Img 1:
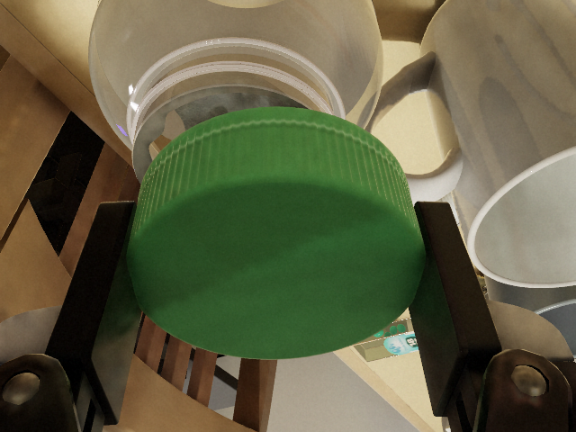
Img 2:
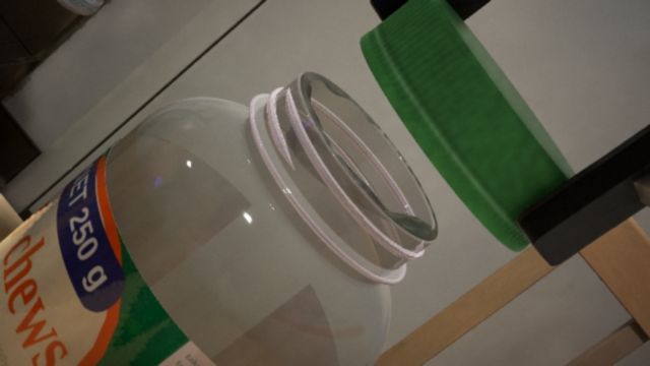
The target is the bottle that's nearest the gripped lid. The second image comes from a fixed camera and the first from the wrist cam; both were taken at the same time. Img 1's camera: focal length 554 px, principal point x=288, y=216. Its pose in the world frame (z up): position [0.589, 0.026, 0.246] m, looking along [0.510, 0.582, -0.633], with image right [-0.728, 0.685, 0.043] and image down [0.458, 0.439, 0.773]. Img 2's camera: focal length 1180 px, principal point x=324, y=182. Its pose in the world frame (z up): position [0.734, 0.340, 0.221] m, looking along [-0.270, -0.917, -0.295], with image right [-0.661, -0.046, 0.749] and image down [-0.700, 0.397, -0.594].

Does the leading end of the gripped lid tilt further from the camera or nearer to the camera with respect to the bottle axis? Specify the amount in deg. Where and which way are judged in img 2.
nearer, 4.3°
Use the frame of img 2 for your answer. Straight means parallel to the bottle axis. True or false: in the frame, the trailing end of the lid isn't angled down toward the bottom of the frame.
False
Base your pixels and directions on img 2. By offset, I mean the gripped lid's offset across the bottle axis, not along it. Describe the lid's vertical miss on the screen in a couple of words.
Too far down
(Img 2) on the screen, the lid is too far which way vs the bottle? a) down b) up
a
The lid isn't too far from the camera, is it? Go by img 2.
No, it isn't.
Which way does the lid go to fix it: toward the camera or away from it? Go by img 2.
Away from the camera, 3.7 mm.
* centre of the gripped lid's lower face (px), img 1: x=275, y=217
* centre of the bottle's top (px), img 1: x=237, y=168
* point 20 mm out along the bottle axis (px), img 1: x=235, y=236
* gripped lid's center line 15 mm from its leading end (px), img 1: x=276, y=270
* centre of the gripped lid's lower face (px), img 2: x=440, y=143
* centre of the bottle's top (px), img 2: x=370, y=154
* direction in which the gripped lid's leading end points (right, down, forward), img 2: [-0.78, 0.58, 0.22]
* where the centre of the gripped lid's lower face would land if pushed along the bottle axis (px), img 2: x=388, y=184
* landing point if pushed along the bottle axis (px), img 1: x=273, y=167
